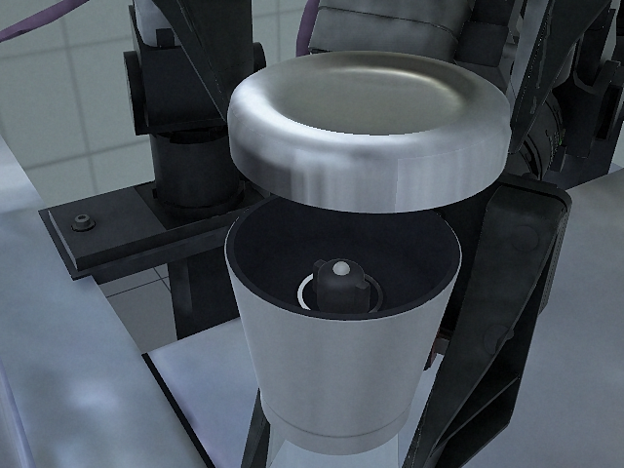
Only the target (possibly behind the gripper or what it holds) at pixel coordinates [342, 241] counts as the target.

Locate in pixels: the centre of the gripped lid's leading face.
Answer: (366, 143)
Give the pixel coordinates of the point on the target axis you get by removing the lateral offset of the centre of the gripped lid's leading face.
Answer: (346, 141)
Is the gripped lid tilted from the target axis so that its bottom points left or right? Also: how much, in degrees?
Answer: 1° right
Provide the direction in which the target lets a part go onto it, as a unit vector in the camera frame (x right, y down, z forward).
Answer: [-0.01, 0.83, 0.56]
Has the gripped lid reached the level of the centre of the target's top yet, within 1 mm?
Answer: No
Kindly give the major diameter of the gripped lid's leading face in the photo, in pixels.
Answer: 275
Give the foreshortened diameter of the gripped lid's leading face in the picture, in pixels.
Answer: 120
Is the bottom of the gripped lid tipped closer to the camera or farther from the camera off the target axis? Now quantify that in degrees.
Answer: 1° closer
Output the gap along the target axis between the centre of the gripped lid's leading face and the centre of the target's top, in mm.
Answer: 29
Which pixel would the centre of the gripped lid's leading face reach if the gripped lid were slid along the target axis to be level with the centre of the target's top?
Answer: (360, 243)
